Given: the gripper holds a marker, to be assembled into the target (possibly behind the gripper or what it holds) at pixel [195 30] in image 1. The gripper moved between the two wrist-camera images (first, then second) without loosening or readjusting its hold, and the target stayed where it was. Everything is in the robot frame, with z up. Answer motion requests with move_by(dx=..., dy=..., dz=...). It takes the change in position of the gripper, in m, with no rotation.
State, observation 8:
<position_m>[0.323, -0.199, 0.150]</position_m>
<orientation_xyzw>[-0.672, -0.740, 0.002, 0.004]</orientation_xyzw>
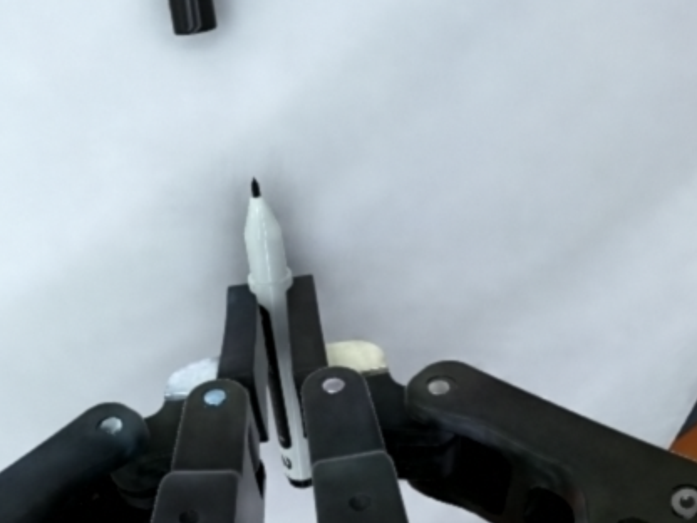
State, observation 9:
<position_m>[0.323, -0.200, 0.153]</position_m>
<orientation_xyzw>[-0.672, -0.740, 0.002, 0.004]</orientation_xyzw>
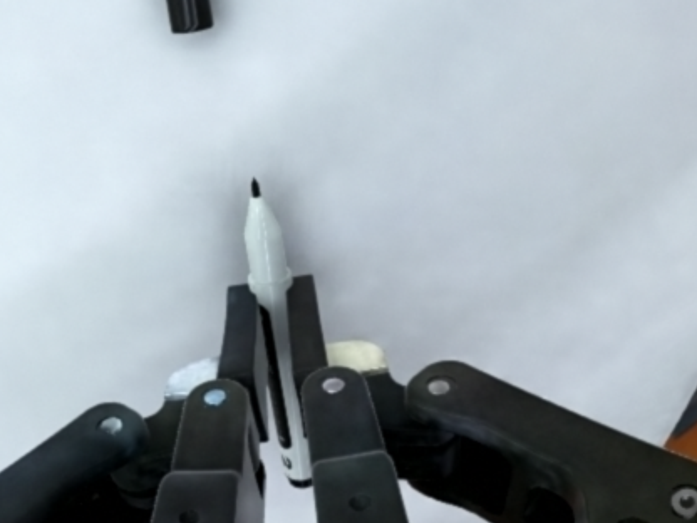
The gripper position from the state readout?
[0.323, -0.200, 0.153]
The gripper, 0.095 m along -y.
move_by(dx=0.000, dy=-0.095, dz=0.000)
